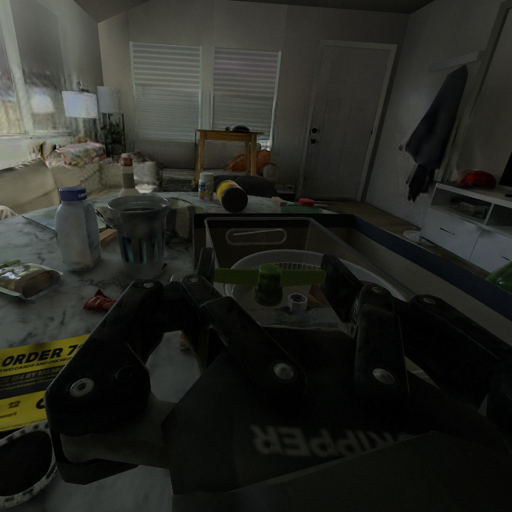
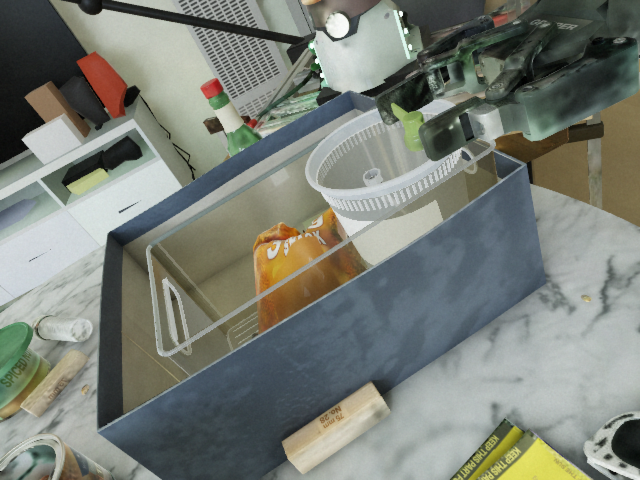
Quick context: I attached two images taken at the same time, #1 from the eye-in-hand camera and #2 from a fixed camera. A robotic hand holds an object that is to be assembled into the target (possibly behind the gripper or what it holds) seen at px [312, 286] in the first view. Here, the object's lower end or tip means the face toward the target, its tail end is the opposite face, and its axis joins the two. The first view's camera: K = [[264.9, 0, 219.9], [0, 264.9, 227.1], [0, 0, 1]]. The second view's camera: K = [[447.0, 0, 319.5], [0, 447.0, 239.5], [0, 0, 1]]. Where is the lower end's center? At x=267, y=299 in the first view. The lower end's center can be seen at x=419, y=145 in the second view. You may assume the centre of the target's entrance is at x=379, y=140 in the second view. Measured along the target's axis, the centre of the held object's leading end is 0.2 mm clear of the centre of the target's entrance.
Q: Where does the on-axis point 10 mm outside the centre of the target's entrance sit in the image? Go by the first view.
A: x=314, y=273
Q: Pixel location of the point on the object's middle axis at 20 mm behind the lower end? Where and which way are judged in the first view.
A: x=269, y=271
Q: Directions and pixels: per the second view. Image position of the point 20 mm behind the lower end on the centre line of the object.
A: x=412, y=118
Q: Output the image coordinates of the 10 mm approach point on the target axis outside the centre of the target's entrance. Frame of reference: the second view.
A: x=374, y=128
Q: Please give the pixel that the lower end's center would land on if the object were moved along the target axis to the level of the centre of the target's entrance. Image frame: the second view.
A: x=420, y=145
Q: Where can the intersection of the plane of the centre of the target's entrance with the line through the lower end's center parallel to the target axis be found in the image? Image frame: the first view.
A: x=267, y=299
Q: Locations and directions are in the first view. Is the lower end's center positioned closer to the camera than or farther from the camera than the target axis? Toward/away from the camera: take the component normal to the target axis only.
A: closer
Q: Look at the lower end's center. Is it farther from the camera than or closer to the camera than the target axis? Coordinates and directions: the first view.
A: closer
